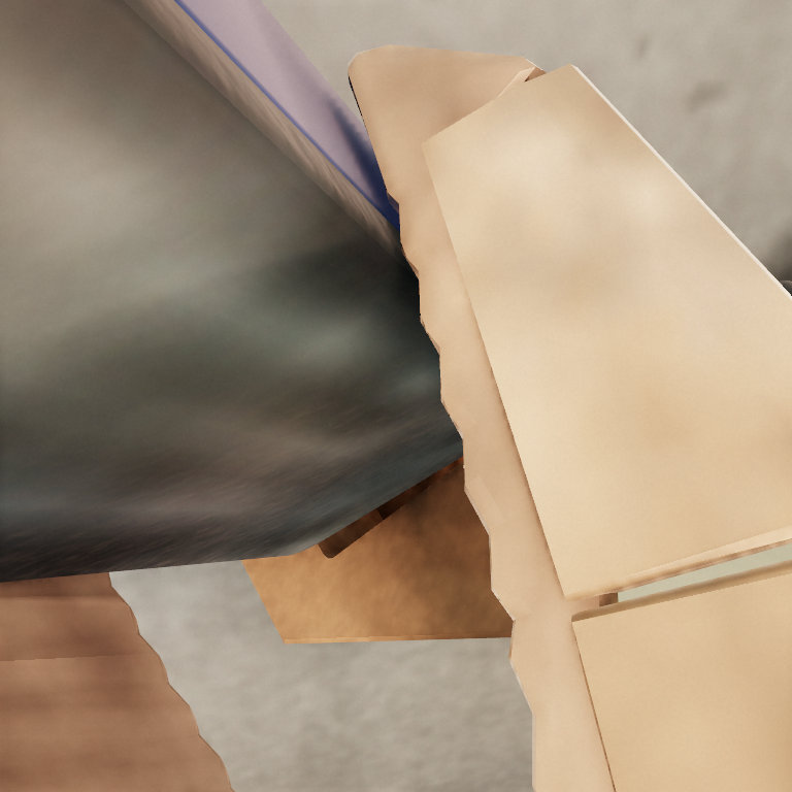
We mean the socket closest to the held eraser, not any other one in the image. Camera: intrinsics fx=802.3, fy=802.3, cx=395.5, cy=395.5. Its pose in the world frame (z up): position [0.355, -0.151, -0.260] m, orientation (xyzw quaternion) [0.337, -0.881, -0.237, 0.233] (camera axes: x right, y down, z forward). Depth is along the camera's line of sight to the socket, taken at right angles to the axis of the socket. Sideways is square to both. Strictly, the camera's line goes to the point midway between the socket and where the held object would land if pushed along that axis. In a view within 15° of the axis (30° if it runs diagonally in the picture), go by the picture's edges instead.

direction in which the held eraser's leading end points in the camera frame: [0.34, 0.14, 0.93]
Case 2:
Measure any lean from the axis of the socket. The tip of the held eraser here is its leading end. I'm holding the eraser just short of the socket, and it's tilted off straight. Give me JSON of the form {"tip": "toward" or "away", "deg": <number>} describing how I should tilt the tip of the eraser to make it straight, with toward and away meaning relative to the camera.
{"tip": "toward", "deg": 3}
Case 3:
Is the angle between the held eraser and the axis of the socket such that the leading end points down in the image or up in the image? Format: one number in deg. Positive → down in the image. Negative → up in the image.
-1
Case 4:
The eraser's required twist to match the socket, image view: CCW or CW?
CCW
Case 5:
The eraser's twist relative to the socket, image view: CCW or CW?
CW
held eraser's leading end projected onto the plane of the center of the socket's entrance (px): (399, 407)
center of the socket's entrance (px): (393, 399)
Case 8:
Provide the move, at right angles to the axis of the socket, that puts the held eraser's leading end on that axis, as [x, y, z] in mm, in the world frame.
[0.9, 0.0, -1.5]
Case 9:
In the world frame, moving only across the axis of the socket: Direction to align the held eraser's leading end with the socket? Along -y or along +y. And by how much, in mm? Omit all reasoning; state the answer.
0.0 mm
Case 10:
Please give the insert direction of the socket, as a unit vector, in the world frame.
[-0.85, 0.09, -0.51]
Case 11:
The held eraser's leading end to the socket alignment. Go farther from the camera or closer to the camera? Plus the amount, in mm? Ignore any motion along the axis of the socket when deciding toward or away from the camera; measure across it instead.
farther, 1.6 mm
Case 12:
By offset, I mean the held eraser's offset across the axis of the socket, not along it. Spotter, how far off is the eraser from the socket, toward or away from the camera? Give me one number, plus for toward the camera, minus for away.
+1.6 mm
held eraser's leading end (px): (380, 398)
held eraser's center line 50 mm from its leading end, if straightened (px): (201, 316)
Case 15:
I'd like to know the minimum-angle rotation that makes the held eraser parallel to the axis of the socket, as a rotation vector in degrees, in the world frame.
[0, 3, 0]
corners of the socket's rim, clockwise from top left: (243, 414), (459, 239), (568, 382), (327, 562)
